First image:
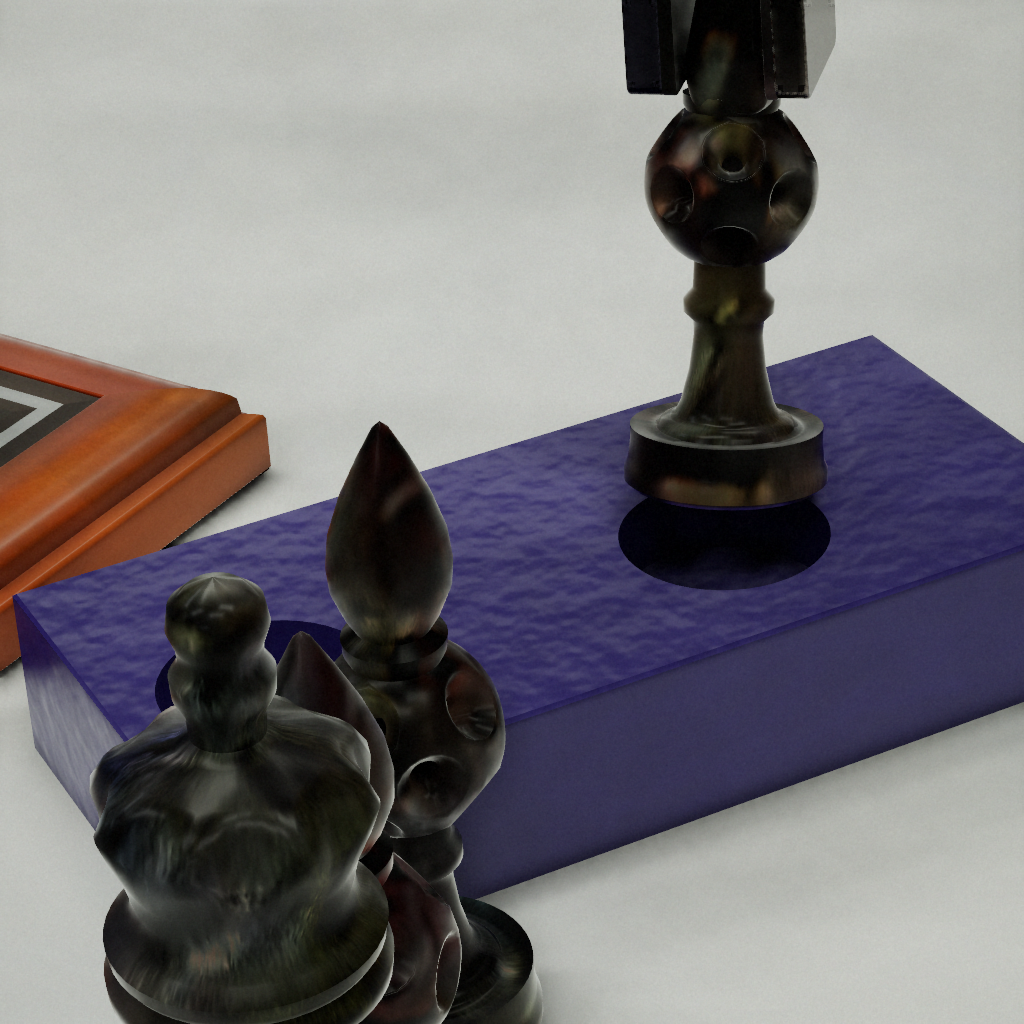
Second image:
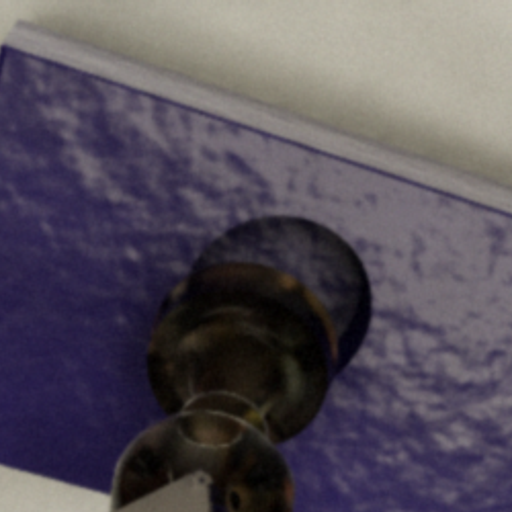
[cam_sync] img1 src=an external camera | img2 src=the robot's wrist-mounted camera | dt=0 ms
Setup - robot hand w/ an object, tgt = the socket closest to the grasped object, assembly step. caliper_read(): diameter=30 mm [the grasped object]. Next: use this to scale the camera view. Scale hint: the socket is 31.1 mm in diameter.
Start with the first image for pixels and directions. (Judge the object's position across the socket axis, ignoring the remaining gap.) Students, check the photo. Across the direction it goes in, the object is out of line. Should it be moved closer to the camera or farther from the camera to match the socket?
Closer
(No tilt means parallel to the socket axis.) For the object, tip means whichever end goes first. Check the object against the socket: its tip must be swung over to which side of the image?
Right
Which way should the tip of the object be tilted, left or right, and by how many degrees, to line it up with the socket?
Right, 2 degrees
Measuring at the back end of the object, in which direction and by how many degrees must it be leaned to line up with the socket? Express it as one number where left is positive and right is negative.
+2°
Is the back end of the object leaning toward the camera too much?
No
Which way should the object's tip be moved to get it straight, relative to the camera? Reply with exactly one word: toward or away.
away
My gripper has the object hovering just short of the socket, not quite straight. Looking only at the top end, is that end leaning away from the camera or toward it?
Away from the camera.
